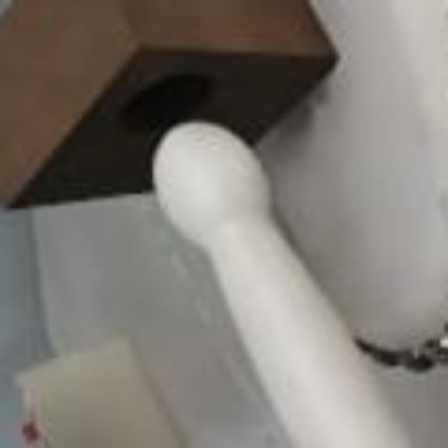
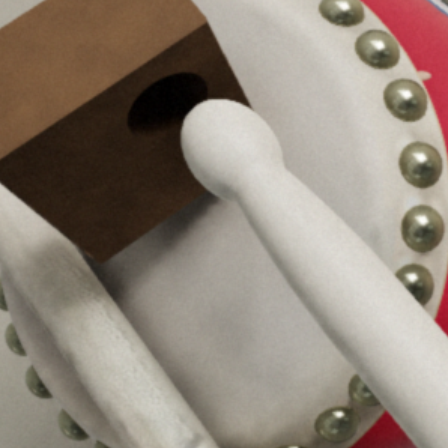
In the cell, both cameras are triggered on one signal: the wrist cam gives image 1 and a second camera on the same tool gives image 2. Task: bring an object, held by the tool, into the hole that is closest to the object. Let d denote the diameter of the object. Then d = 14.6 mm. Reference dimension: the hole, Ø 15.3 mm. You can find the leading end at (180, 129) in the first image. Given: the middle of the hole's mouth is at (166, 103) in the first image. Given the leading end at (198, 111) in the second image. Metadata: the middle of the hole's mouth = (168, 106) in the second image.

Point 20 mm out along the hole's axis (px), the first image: (229, 220)
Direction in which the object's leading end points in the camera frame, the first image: [-0.49, -0.86, 0.11]
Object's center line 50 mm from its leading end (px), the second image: (382, 331)
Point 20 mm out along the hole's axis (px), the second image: (233, 189)
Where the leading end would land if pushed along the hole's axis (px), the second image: (177, 84)
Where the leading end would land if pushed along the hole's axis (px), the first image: (159, 90)

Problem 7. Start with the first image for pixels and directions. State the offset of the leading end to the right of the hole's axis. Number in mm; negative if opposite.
0

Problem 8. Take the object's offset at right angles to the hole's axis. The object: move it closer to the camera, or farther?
Farther

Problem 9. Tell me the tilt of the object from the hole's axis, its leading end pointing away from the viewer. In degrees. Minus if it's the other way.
1
